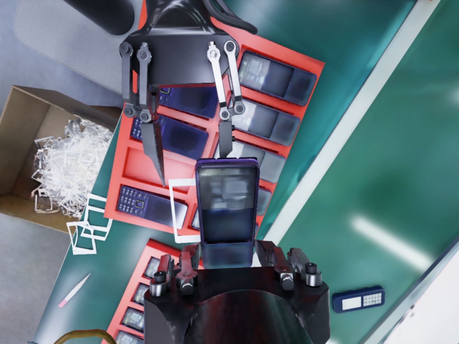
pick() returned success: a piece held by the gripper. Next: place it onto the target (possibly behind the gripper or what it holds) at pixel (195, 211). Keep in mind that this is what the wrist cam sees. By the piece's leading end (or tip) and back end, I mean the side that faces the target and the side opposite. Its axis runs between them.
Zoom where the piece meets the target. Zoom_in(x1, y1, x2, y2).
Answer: zoom_in(120, 80, 330, 290)
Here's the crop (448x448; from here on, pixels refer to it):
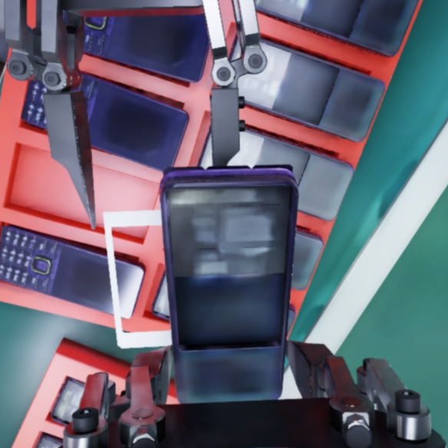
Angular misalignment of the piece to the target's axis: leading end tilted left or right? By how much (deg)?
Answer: left, 2.2°
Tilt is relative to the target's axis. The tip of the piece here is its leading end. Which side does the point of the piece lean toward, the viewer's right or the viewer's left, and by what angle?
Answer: The viewer's left, 2.2°
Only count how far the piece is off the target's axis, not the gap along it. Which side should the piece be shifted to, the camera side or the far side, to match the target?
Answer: The far side, 4.5 mm.
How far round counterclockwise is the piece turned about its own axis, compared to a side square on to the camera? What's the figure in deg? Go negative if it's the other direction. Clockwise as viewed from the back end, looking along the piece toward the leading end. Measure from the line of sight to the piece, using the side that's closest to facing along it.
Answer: -3.5
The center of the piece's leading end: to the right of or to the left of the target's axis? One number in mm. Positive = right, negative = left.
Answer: 31.8
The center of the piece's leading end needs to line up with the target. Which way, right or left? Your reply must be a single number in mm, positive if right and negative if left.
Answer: -31.8
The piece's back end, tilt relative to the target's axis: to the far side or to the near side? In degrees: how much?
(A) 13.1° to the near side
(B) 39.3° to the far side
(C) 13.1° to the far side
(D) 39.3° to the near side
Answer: C
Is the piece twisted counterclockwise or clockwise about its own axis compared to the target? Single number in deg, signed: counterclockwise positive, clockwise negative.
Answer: -1.2
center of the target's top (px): [161, 280]
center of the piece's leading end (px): [228, 291]
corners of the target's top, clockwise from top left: [101, 211], [208, 207], [215, 343], [117, 348]
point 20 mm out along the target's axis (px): [156, 301]
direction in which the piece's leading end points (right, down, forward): [-0.06, -0.48, 0.87]
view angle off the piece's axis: 40.9°
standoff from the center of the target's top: 15.6 mm
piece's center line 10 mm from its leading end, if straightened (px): [229, 302]
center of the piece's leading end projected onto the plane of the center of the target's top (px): [227, 276]
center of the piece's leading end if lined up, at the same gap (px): [157, 296]
